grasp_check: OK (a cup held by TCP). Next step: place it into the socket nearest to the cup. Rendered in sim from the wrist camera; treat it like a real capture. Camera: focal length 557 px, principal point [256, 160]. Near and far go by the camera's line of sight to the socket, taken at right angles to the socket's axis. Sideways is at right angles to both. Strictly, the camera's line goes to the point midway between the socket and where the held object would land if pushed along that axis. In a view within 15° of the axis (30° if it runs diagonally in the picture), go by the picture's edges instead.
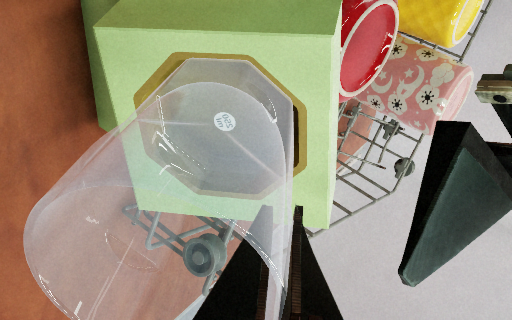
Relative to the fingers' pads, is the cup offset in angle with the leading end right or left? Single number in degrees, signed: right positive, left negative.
6

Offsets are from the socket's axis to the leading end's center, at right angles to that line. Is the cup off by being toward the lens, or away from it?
Toward the lens, 12 mm.

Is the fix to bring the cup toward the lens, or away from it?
Away from the lens, 12 mm.
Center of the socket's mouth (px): [220, 132]
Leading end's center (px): [225, 119]
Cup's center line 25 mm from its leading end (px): [210, 153]
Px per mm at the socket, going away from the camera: 1.7
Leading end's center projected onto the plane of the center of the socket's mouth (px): [228, 113]
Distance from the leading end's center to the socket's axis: 12 mm
